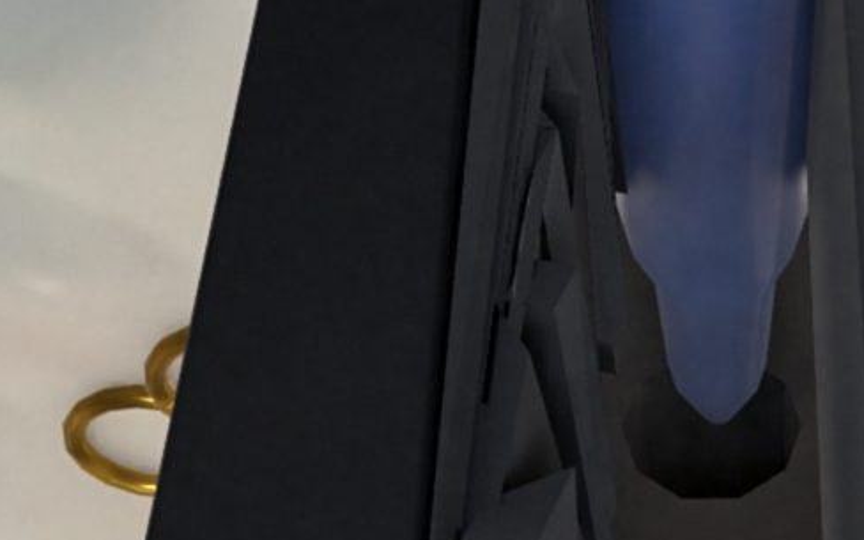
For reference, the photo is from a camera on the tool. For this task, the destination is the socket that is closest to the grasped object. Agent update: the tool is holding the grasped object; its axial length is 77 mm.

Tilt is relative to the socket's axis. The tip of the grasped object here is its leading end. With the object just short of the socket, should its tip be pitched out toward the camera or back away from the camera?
Out toward the camera

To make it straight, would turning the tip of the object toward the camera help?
Yes

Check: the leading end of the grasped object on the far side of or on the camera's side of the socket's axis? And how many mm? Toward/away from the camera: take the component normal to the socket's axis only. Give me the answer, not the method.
0 mm
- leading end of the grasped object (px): (718, 410)
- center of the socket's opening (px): (711, 425)
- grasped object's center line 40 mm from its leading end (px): (710, 75)
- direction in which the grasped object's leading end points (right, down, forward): [0.03, 0.52, 0.86]
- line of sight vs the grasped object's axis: 23°
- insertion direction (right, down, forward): [0.04, 0.69, 0.72]
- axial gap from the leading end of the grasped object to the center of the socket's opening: 2 mm
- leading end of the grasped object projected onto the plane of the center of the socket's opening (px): (718, 427)
